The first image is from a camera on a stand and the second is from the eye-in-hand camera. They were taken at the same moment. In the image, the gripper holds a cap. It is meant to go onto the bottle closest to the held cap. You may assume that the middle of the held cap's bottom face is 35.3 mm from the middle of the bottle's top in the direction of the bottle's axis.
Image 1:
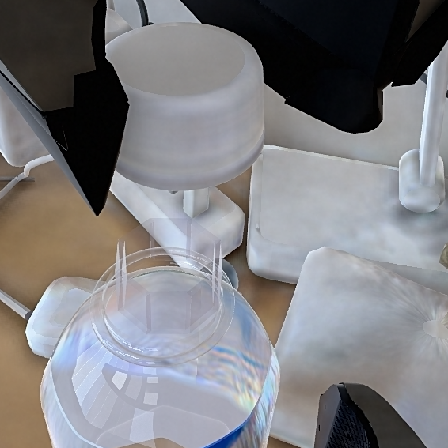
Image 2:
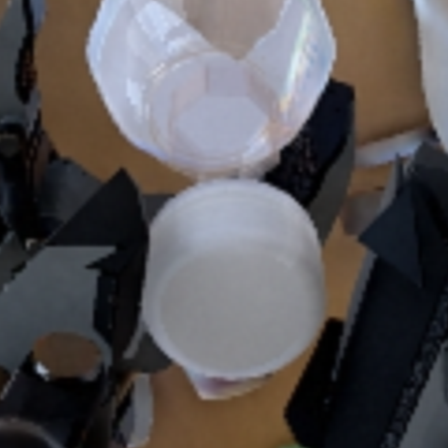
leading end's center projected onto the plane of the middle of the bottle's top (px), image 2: (227, 154)
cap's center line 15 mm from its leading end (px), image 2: (233, 303)
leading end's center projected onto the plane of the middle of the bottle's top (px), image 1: (181, 261)
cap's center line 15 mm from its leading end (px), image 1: (179, 70)
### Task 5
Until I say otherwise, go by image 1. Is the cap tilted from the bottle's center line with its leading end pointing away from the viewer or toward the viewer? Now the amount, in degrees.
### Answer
toward, 3°
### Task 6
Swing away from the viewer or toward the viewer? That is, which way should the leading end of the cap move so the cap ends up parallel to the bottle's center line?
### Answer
away
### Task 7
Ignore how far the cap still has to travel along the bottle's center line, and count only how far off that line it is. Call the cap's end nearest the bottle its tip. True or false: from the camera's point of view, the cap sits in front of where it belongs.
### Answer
True
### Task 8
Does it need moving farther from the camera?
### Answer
Yes.
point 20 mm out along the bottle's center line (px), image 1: (170, 190)
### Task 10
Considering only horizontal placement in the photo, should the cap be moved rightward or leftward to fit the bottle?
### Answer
It should be moved leftward.
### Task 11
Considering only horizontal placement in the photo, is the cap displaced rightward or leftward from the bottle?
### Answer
It's displaced rightward.
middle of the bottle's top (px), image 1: (169, 255)
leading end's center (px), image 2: (232, 254)
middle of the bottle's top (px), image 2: (225, 140)
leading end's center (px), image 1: (184, 139)
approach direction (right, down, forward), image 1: [-0.15, 0.71, 0.69]
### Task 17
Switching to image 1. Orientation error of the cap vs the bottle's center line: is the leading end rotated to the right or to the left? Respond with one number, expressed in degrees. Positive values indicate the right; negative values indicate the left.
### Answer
4
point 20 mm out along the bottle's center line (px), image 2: (227, 192)
